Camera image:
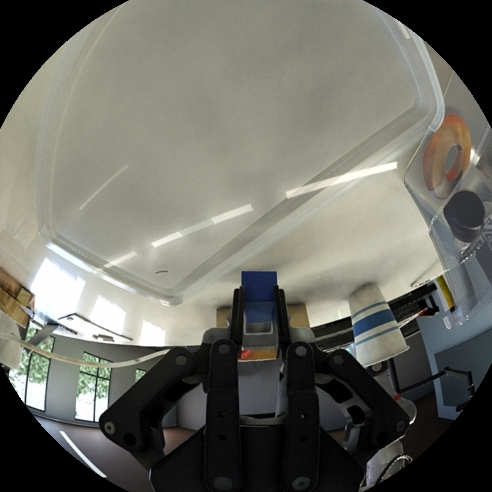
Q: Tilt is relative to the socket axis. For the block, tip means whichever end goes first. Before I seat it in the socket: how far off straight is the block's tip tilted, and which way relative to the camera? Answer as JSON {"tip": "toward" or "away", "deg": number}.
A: {"tip": "toward", "deg": 9}
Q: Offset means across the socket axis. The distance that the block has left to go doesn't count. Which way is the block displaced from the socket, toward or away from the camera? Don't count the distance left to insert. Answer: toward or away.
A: toward
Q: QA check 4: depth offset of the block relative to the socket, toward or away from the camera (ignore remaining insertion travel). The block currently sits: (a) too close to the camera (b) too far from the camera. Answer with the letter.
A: a
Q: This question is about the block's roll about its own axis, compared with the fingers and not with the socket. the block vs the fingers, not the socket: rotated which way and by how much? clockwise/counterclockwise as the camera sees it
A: counterclockwise, 4°
